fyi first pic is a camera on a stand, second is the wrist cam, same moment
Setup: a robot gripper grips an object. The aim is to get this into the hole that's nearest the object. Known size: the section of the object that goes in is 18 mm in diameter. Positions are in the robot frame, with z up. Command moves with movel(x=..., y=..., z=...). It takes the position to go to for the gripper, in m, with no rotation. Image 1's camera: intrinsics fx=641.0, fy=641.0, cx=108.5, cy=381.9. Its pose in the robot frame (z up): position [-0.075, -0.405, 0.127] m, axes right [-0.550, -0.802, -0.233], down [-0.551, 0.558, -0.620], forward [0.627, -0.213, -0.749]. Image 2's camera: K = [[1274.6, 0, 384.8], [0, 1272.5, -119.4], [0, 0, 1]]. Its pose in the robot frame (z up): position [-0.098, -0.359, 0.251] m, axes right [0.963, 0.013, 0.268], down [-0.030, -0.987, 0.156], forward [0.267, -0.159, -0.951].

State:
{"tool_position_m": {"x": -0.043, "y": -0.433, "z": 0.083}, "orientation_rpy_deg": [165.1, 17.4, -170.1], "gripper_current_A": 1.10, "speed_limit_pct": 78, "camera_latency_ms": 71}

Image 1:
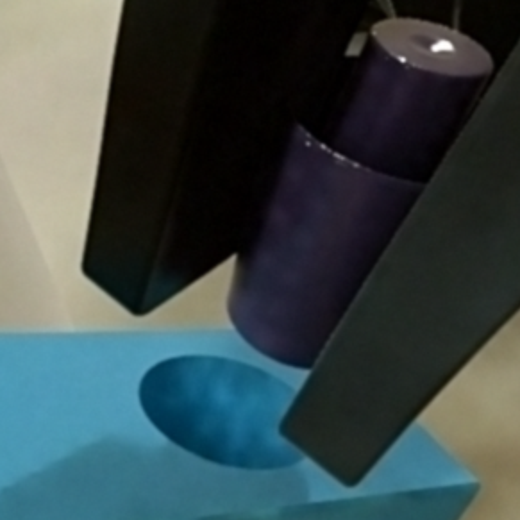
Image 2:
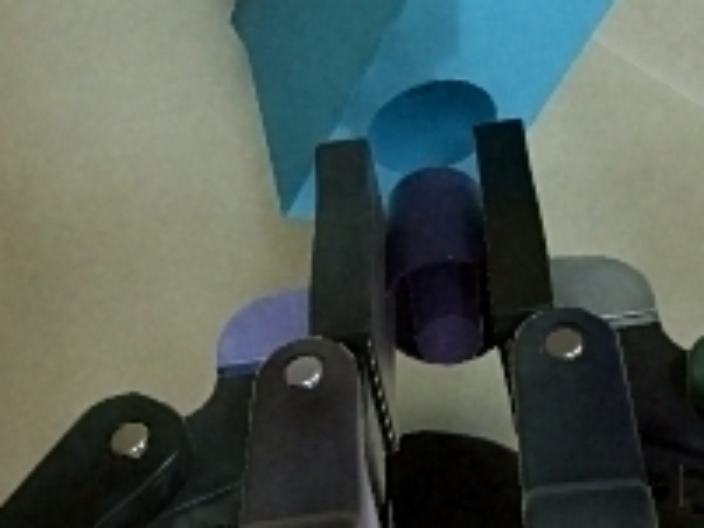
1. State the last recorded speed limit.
78%
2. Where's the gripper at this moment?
{"x": -0.043, "y": -0.433, "z": 0.083}
